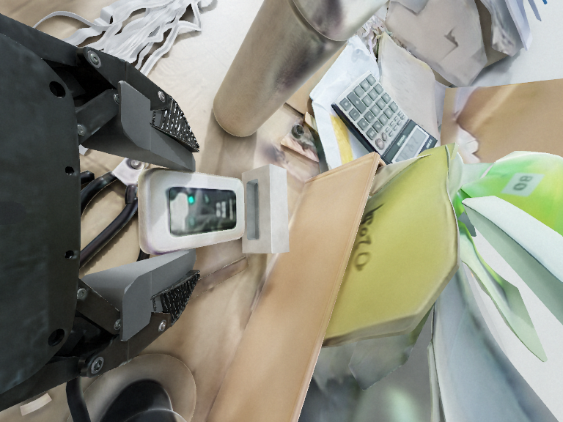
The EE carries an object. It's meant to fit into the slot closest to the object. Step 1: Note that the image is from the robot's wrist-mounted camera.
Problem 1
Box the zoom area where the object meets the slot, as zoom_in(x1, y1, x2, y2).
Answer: zoom_in(60, 100, 290, 330)
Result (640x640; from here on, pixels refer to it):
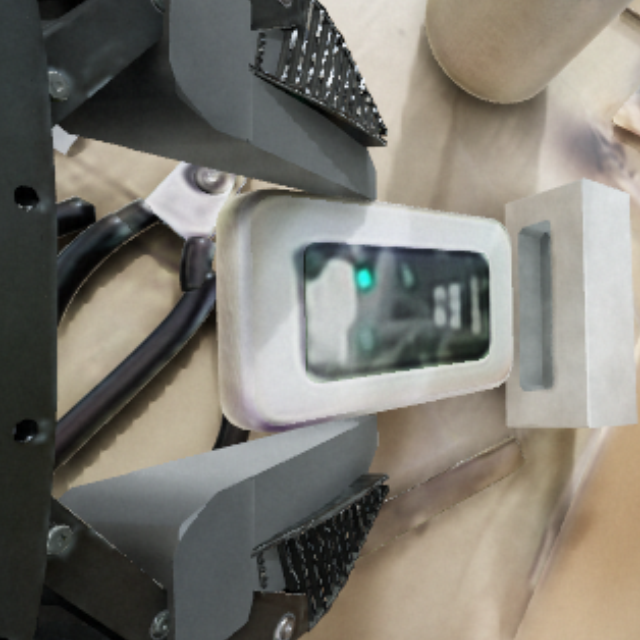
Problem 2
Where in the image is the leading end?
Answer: x=500, y=302
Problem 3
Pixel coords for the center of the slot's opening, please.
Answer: x=535, y=305
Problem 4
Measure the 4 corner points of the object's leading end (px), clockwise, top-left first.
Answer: x=484, y=236, x=513, y=234, x=515, y=370, x=487, y=368
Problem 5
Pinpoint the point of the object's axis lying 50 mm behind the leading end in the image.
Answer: x=389, y=305
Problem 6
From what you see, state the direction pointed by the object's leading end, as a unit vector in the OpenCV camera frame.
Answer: [0.53, -0.03, 0.85]
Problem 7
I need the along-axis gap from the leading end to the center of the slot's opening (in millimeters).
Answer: 11 mm
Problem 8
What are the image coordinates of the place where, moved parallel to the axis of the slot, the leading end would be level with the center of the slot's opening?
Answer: x=521, y=305
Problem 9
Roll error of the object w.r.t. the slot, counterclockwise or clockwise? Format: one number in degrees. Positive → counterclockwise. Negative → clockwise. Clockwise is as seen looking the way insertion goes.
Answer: -6
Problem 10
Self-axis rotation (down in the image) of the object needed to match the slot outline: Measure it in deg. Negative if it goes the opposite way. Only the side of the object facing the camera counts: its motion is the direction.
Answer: -6
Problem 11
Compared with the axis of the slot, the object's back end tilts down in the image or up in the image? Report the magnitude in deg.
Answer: down, 5°
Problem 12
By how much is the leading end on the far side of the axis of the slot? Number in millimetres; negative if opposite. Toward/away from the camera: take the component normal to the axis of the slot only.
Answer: +8
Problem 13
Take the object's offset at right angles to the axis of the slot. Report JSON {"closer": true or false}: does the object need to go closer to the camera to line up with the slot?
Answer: {"closer": true}
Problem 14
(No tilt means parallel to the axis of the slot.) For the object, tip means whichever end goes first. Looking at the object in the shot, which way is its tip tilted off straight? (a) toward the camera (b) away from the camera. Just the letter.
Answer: b
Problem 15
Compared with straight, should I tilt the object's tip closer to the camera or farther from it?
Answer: Closer to the camera.
